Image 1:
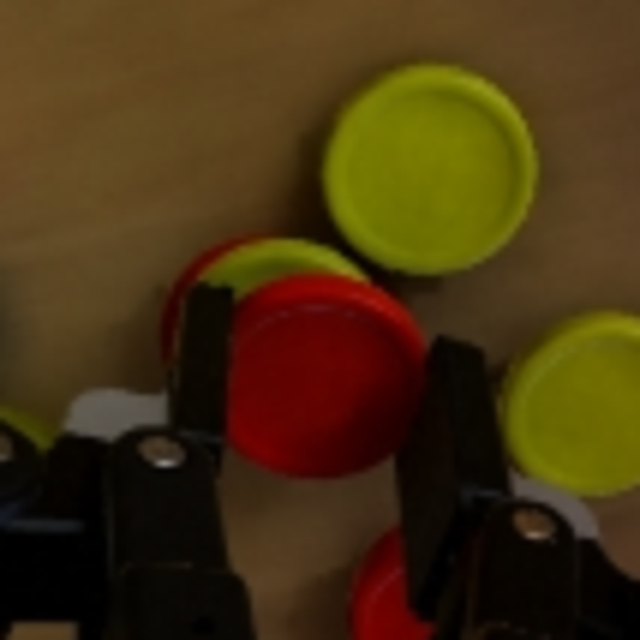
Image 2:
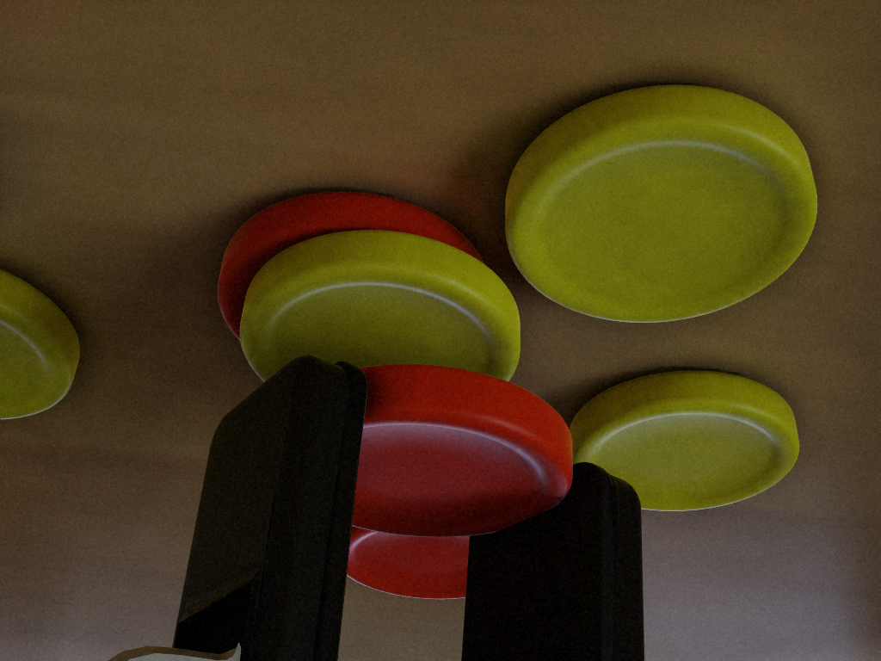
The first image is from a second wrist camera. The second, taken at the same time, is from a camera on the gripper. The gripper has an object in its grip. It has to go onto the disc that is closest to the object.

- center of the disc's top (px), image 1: [282, 350]
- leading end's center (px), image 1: [316, 369]
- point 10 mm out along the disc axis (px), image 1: [280, 381]
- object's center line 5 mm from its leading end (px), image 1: [316, 387]
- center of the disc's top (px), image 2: [379, 357]
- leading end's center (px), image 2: [422, 435]
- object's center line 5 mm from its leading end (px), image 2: [419, 478]
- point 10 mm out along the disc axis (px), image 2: [372, 433]
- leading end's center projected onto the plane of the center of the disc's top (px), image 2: [427, 358]
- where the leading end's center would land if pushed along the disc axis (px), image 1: [316, 338]
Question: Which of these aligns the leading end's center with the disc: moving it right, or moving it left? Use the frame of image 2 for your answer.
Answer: left
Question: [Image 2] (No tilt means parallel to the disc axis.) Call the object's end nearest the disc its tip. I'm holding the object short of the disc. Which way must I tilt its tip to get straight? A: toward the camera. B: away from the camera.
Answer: B
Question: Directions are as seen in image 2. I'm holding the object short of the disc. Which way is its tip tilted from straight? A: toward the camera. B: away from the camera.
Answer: A
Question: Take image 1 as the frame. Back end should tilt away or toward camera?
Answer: toward
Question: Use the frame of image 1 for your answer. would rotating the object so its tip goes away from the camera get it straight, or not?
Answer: yes
